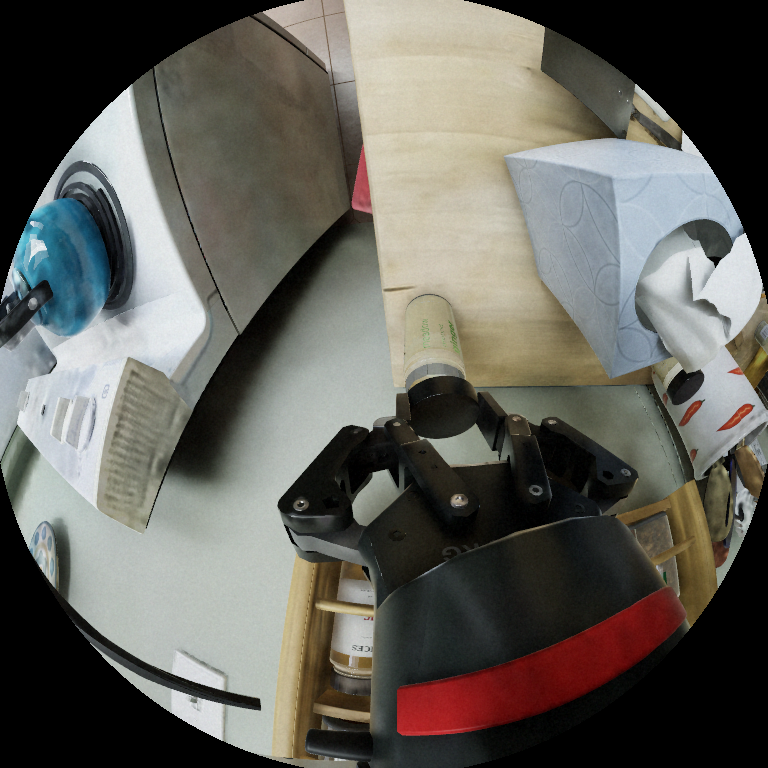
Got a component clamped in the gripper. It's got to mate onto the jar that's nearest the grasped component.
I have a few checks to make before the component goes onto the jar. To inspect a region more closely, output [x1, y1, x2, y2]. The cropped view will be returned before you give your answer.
[380, 330, 490, 440]
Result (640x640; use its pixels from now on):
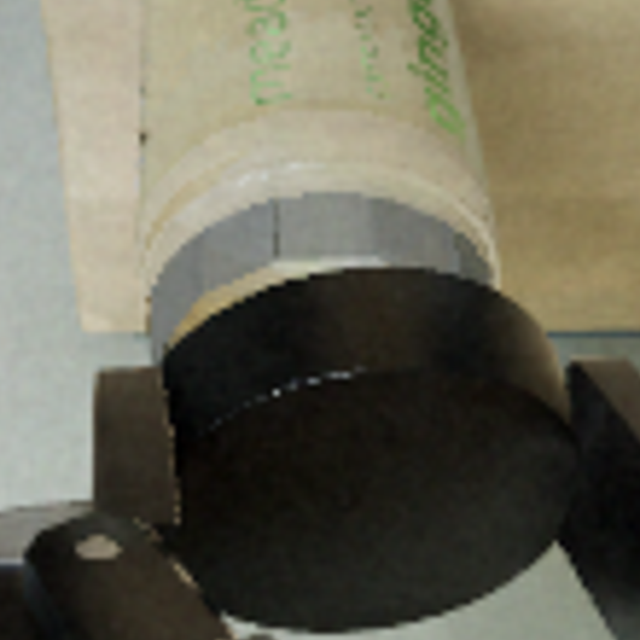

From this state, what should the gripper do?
Swing the component's back end 4.2 deg left, pivoting on its leading end. Shift the component 3 mm left and 4 mm farther from the camera. Then guide it straight on.
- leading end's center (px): (351, 417)
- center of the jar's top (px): (325, 373)
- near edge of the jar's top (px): (315, 247)
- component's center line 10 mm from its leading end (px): (363, 487)
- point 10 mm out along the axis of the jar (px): (329, 439)
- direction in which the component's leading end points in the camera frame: [0.01, -0.72, 0.69]
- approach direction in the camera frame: [0.08, -0.74, 0.67]
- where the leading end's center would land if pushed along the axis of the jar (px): (347, 352)
